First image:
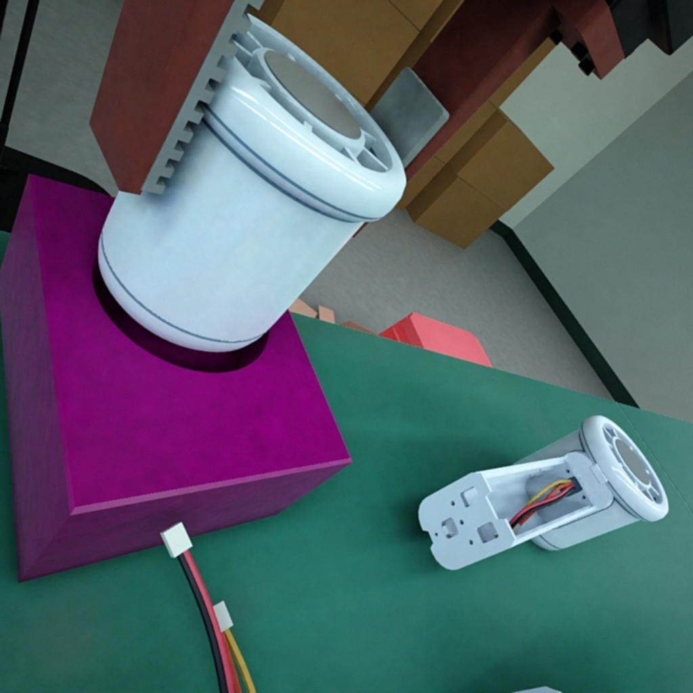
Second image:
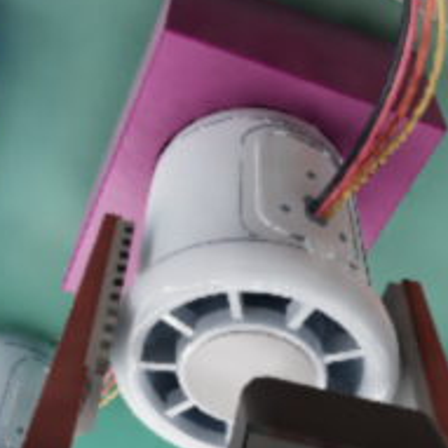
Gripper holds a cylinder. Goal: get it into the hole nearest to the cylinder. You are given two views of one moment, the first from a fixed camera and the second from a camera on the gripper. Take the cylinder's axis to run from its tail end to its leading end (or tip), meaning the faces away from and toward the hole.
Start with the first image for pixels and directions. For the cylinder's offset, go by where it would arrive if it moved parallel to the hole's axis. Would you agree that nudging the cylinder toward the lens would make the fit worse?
No
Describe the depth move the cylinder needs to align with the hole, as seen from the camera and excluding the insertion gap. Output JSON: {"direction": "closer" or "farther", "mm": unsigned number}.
{"direction": "closer", "mm": 1.8}
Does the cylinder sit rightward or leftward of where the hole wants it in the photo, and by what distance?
Leftward, 2.1 mm
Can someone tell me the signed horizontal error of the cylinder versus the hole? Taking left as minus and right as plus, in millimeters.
-2.1 mm
